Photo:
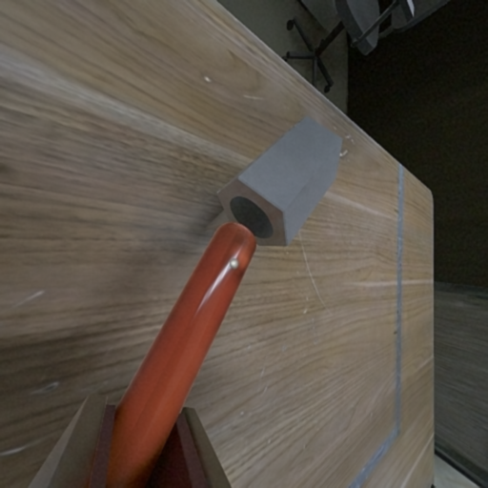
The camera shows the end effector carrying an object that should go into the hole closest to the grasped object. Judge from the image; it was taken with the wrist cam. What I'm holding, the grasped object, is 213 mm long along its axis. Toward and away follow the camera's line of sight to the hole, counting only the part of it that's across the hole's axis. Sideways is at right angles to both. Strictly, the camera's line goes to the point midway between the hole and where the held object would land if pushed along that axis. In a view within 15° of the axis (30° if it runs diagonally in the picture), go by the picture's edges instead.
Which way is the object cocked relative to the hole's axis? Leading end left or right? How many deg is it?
Left, 13.6°

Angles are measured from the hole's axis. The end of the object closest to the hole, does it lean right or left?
It leans left.
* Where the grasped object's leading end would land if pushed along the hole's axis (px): (252, 216)

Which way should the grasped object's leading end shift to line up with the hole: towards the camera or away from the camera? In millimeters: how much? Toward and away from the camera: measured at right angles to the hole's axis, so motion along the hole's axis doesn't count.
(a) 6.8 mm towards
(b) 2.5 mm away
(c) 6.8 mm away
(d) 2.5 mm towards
b
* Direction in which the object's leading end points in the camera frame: [0.40, -0.83, 0.38]
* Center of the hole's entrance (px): (250, 219)
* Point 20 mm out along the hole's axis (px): (215, 258)
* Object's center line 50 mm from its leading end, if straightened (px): (114, 369)
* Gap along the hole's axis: 6.2 mm
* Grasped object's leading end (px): (242, 228)
